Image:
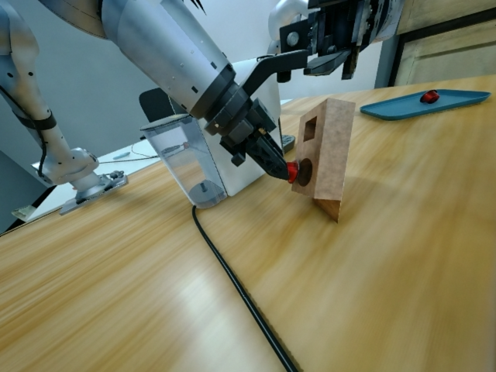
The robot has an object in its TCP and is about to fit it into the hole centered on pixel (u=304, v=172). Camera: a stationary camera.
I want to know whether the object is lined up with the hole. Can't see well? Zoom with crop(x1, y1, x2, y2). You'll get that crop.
crop(250, 120, 350, 220)
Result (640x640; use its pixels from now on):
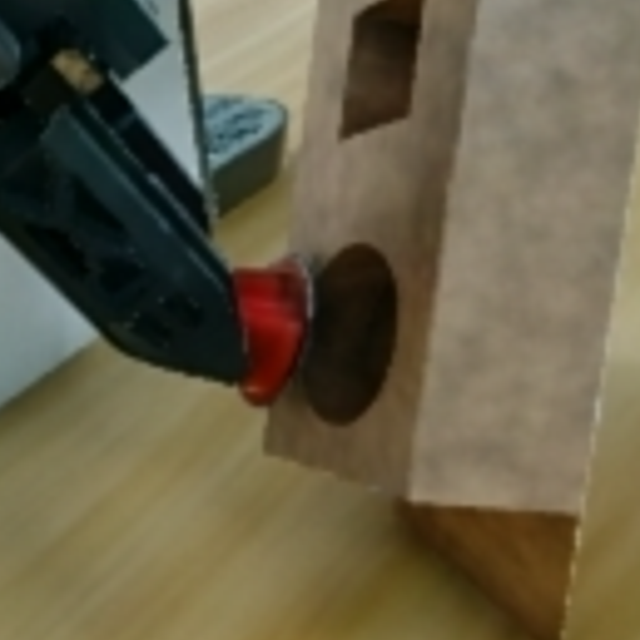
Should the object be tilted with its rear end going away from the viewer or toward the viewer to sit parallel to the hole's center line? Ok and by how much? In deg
1° away
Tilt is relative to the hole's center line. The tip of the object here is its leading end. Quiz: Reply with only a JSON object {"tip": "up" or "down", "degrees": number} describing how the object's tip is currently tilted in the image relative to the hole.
{"tip": "down", "degrees": 6}
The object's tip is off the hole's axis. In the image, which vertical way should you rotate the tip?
Up
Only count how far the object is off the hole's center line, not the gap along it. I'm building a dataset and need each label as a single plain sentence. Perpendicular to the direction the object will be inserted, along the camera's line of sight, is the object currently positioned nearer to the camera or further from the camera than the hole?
It is positioned further from the camera.
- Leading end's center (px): (276, 332)
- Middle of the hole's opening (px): (344, 335)
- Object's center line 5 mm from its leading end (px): (257, 328)
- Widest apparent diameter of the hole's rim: 186 px
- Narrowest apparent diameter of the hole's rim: 94 px
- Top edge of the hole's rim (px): (358, 242)
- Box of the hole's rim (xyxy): [300, 242, 398, 426]
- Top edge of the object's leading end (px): (294, 254)
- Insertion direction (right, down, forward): [0.98, 0.08, 0.15]
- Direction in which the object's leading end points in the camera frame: [0.97, 0.17, 0.17]
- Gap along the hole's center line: 4 mm
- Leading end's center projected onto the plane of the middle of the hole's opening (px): (291, 333)
